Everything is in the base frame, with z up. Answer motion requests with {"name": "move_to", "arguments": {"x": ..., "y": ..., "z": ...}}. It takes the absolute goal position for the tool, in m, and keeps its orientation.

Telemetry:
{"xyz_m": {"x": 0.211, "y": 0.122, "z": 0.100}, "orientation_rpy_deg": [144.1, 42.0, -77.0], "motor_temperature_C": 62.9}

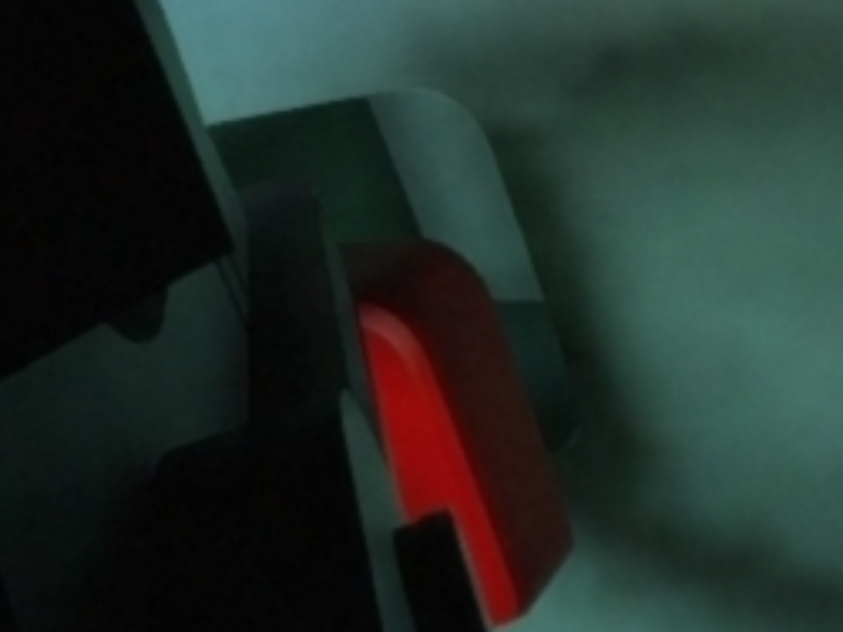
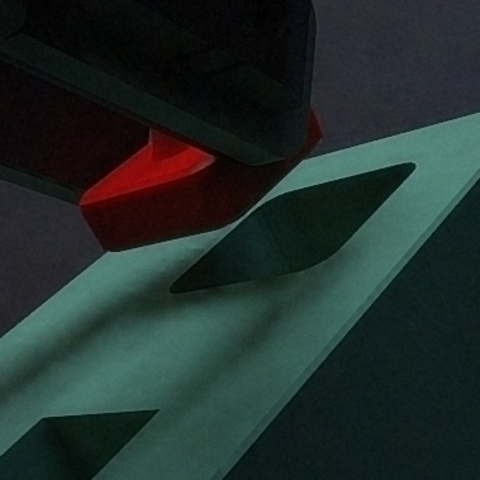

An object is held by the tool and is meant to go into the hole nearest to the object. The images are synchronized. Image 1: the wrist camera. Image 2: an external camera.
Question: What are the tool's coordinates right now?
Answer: {"x": 0.211, "y": 0.122, "z": 0.100}

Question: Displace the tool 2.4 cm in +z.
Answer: {"name": "move_to", "arguments": {"x": 0.211, "y": 0.122, "z": 0.124}}
